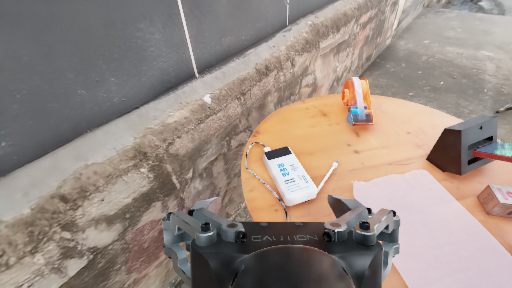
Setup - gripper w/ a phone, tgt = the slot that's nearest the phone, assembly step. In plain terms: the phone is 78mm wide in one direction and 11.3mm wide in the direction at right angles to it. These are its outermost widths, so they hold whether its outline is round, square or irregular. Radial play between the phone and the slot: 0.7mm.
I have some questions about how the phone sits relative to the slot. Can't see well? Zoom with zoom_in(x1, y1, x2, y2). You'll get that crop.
zoom_in(412, 90, 512, 190)
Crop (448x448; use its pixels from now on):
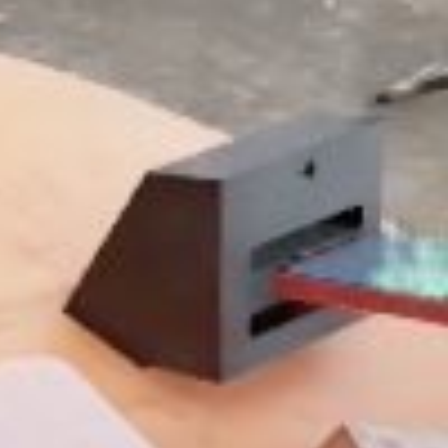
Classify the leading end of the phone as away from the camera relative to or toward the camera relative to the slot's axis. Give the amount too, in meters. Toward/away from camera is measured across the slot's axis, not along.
Unclear from this view: somewhere between 0.0050 m toward and 0.0100 m away. I'd look again from closer, or from another side.
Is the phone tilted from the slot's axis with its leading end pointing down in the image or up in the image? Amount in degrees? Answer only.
down, 1°
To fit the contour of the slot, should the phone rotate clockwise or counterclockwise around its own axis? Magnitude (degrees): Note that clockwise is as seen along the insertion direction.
counterclockwise, 1°
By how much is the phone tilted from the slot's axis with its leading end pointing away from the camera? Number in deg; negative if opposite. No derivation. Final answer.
0
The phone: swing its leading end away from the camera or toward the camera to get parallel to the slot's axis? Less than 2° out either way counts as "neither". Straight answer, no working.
neither
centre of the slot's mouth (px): [307, 237]
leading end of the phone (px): [314, 260]
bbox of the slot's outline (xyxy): [249, 202, 363, 274]
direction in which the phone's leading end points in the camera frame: [-0.31, -0.17, 0.93]
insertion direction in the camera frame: [-0.31, -0.18, 0.93]
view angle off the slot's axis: 63°
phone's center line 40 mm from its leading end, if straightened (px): [425, 278]
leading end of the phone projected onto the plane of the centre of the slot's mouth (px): [307, 259]
